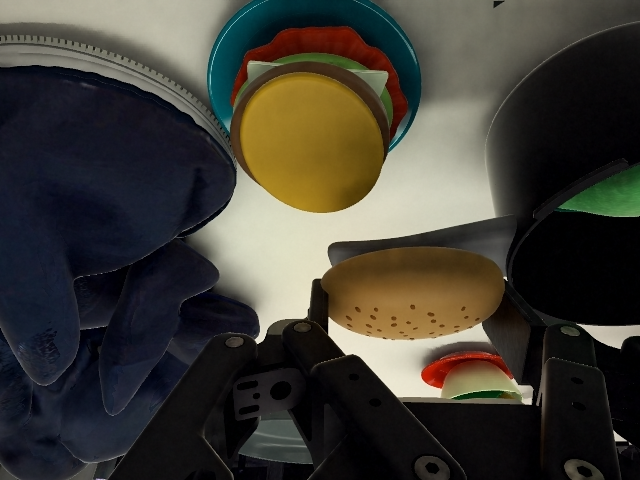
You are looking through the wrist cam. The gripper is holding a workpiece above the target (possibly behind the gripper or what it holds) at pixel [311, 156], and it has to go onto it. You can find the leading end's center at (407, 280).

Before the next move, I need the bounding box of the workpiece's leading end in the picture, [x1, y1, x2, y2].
[320, 244, 500, 305]
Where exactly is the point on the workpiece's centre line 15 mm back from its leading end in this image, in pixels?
(410, 318)
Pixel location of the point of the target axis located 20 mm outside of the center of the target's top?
(309, 190)
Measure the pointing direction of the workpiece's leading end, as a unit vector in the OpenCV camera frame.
[0.01, -0.90, 0.43]
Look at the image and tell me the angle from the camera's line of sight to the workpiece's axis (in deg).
70°
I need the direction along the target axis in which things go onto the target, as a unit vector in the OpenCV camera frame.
[0.04, -0.79, 0.62]
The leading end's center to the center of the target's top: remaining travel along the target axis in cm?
4.78 cm
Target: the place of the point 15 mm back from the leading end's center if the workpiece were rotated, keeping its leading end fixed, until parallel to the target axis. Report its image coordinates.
(410, 315)
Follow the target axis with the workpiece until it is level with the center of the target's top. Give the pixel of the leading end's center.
(398, 191)
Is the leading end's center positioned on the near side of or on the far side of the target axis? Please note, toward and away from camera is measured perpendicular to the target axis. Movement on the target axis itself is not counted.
Far side
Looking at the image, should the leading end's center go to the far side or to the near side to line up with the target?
Near side
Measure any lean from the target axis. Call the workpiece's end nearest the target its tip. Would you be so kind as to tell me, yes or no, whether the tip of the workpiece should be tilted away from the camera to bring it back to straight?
Yes
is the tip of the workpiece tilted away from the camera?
no
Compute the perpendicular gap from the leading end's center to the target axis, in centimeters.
4.35 cm
